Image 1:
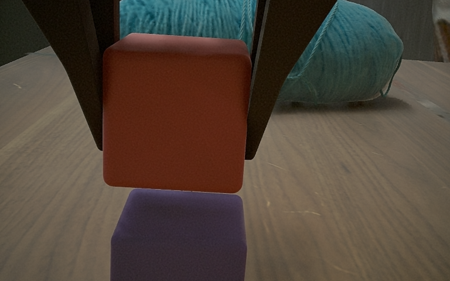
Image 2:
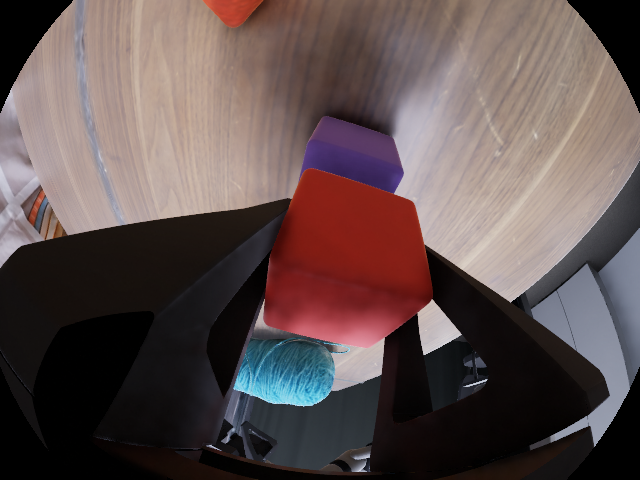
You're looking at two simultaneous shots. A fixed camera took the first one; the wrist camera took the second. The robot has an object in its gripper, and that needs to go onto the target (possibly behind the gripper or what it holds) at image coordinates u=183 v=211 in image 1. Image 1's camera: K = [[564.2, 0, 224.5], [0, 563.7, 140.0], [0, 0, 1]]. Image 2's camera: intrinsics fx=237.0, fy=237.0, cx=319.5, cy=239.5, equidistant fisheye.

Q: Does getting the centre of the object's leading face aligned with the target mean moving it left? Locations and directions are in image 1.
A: No
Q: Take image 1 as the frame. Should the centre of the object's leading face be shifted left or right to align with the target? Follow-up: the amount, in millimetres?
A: Right, 2.7 mm
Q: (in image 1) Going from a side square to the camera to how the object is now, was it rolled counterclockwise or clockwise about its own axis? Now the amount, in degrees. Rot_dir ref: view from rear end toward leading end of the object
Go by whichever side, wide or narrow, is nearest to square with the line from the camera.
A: Clockwise, 4 degrees
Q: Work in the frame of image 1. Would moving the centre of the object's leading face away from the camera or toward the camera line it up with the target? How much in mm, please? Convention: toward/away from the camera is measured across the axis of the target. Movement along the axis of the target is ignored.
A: Toward, 2.2 mm
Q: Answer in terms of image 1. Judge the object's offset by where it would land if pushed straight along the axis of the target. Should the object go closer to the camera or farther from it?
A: Closer
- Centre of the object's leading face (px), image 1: [177, 169]
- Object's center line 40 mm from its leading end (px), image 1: [182, 47]
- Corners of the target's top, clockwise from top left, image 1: [131, 185], [241, 192], [246, 243], [111, 235]
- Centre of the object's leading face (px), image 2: [345, 222]
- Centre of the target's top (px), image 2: [343, 196]
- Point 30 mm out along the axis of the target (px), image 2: [336, 246]
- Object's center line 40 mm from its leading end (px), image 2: [334, 314]
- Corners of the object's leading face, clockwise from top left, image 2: [306, 164], [415, 199], [372, 265], [288, 241]
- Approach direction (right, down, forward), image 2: [0.16, -0.70, 0.69]
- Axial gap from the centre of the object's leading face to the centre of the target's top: 14.1 mm
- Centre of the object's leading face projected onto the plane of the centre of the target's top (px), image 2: [348, 202]
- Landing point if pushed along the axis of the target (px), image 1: [175, 208]
